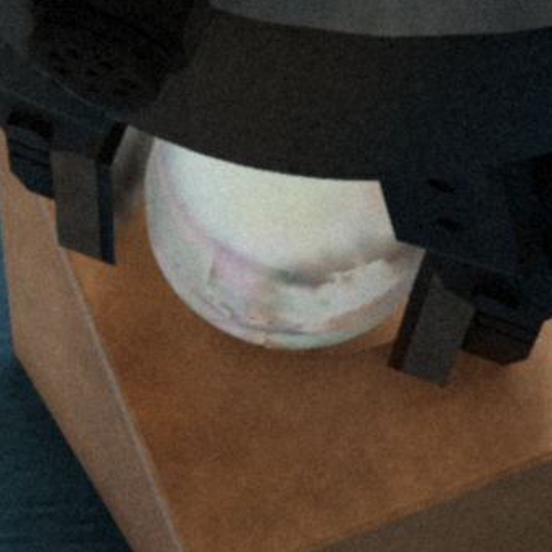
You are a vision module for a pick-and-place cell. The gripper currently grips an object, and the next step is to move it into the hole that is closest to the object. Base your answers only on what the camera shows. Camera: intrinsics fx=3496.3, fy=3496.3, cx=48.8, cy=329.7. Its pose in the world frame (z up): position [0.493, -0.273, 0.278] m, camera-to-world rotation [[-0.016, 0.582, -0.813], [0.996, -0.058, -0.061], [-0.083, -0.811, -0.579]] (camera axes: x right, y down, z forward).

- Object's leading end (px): [288, 216]
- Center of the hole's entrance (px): [321, 200]
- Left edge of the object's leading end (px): [144, 233]
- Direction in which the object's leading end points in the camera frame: [-0.04, 0.39, 0.92]
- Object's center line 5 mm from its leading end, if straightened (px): [283, 196]
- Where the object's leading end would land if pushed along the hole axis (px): [298, 269]
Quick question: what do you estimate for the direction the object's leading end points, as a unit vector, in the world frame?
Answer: [-0.52, -0.12, -0.84]
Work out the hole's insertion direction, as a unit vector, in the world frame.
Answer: [-0.50, 0.07, -0.86]
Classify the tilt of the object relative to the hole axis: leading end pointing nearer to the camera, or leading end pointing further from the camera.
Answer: Further
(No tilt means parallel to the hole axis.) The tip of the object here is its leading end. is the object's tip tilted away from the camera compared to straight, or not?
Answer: yes
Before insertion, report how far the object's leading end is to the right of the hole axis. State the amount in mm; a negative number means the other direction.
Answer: -4.0
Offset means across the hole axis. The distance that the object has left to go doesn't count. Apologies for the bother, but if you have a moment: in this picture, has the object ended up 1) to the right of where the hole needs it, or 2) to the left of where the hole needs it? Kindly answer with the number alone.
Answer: 2
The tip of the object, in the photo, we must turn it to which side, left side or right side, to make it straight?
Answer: right
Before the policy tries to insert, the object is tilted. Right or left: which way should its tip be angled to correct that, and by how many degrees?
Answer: Right, 11 degrees
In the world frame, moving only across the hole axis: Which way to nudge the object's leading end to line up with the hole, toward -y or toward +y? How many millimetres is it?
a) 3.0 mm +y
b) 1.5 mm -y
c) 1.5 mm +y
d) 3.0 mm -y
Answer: a
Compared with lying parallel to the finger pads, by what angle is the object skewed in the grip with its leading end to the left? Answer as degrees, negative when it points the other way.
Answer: 1
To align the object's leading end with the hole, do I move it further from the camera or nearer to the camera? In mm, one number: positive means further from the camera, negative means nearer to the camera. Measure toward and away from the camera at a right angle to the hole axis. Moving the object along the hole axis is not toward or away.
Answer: 8.0
